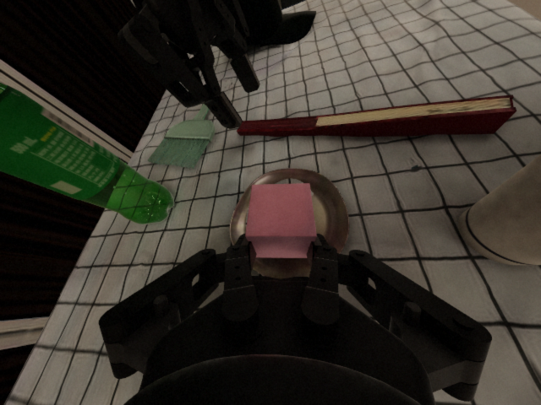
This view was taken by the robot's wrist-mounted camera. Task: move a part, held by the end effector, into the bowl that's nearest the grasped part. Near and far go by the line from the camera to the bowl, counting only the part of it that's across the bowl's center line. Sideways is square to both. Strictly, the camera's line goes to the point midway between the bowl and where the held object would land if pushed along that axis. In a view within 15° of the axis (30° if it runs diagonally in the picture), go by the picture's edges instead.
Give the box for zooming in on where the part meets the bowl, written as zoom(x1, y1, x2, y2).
zoom(190, 110, 480, 400)
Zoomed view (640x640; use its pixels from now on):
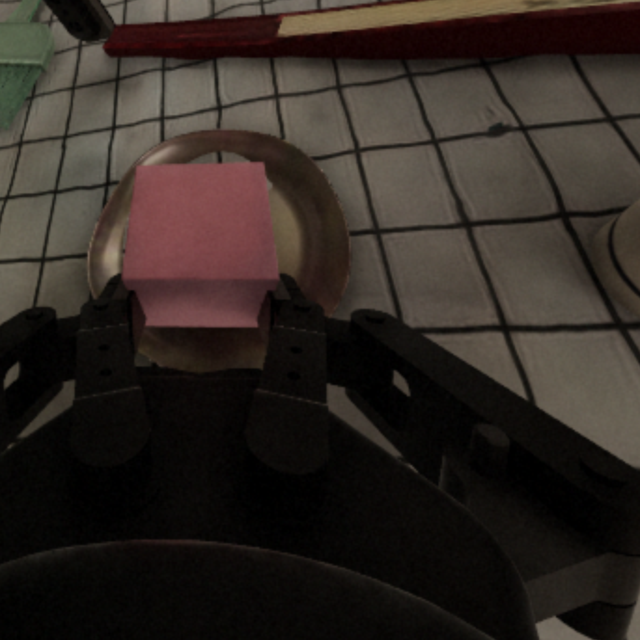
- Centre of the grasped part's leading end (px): (200, 273)
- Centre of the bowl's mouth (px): (205, 233)
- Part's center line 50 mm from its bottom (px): (199, 213)
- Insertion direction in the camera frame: [0.26, 0.45, 0.86]
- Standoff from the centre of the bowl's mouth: 0.0137 m
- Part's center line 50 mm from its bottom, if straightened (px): (171, 232)
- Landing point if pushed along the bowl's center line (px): (206, 281)
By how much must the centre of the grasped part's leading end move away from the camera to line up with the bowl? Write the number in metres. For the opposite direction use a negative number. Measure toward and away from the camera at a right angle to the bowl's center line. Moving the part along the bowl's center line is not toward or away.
0.0225
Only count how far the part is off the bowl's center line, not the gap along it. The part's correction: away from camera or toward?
Away from the camera.
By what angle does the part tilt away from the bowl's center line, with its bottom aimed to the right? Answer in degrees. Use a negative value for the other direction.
-14
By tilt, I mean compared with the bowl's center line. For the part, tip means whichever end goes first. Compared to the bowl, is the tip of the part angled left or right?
Left.
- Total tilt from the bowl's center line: 14°
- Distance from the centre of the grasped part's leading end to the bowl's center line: 0.0256 m
